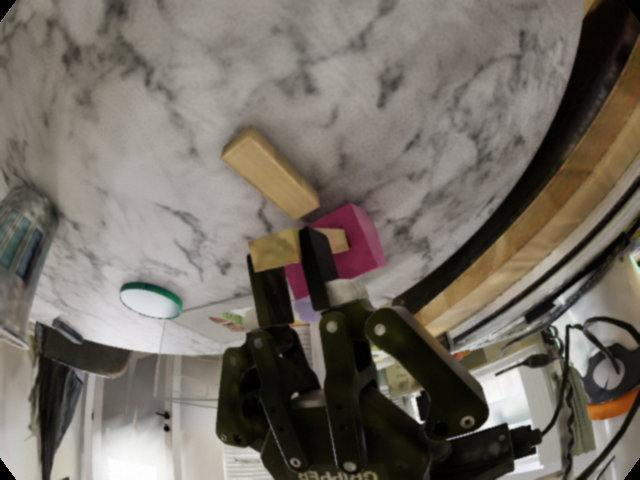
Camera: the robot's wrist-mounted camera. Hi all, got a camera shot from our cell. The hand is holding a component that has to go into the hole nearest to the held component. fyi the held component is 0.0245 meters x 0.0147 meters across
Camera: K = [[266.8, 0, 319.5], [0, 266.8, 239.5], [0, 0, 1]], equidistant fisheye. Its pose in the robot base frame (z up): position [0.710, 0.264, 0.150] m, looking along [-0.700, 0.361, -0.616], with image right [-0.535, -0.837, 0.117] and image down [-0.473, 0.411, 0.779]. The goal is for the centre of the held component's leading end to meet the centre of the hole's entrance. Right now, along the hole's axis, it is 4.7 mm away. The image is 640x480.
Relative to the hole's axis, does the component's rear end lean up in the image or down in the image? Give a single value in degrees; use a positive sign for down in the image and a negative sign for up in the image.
3
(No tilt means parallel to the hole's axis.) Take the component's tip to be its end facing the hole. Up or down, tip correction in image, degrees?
Down 3°
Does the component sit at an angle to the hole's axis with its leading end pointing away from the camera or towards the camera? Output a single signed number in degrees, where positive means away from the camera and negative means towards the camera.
1
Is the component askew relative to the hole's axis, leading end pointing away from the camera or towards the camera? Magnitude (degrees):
Away, 1°
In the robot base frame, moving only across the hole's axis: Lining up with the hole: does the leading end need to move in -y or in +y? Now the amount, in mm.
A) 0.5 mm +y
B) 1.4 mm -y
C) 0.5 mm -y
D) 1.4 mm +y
D
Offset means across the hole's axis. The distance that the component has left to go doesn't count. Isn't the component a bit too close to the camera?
Yes
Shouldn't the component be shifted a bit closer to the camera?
No
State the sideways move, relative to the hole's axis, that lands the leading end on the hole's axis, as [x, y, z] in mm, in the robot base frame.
[0.3, 1.4, -0.6]
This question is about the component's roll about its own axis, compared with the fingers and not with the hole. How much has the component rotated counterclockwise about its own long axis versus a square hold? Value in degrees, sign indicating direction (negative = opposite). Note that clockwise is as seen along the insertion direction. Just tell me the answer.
-7
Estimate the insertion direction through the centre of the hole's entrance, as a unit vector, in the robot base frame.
[-0.87, 0.00, -0.50]
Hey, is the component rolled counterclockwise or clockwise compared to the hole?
Clockwise
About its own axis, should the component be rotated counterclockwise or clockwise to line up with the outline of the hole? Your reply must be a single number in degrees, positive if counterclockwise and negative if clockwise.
10
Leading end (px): (330, 243)
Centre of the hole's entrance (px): (330, 243)
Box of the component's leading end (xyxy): [312, 228, 349, 257]
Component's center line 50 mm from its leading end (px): (296, 247)
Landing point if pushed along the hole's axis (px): (332, 243)
